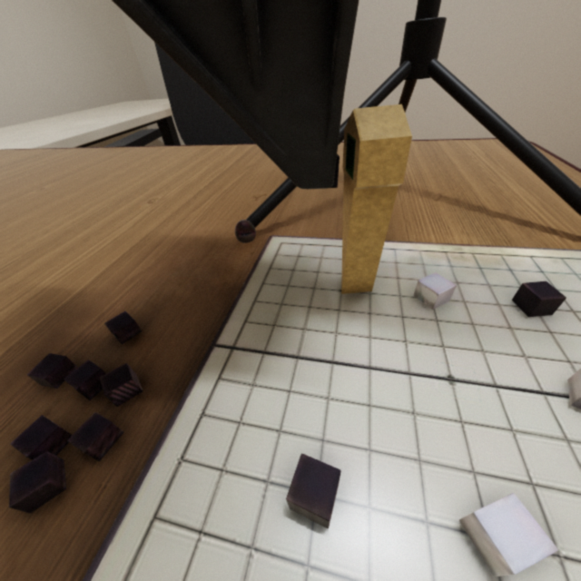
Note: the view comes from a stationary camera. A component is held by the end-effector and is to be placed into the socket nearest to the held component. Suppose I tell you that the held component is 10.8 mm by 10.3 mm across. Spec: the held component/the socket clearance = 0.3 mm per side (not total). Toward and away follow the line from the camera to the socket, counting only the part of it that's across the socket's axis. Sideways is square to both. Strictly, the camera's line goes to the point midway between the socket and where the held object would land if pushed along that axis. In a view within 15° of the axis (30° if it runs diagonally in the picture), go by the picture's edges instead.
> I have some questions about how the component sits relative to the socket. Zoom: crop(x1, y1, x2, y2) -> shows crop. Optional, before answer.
crop(290, 110, 410, 230)
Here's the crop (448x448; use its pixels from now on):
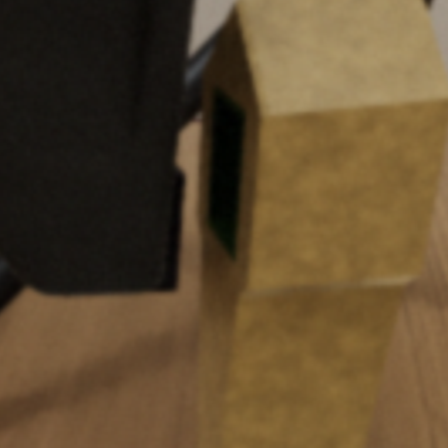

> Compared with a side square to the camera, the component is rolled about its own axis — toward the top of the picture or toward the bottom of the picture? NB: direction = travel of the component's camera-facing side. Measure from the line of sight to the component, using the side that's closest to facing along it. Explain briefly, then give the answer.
Across its leading end, its midline runs from [168, 273] to [175, 160]
Square to the camera, that would run from [171, 275] to [173, 159]
So it's rolled about 15° toward the bottom of the picture
Final answer: Down

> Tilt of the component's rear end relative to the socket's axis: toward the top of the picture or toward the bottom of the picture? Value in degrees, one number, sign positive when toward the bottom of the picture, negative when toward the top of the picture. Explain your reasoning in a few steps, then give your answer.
Leading end at [172, 218]
10 mm back along its center line: [70, 224]
If it were straight, that would be at [70, 228]
The difference has a component of 4.0 px toward the top of the picture
At about 11.24 px/mm, that's 4.0 / 11.24 = 0.4 mm
Its rear end leans asin(0.4 / 10) = 2° that way, so its leading end points toward the bottom of the picture
Final answer: -2

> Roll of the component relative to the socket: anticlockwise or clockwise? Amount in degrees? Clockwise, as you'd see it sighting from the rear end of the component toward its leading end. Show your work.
Across its leading end, its midline runs from [168, 273] to [175, 160]
Matched to the socket, that would run from [168, 273] to [175, 160]
So it's rolled about 0°
Final answer: 0°
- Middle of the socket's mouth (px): [224, 172]
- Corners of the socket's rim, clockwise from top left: [215, 93], [243, 118], [233, 253], [208, 217]
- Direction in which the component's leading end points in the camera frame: [1.00, -0.06, 0.01]
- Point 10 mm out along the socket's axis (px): [117, 182]
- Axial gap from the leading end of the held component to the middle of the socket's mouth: 4.4 mm
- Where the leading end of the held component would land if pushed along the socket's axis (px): [216, 214]
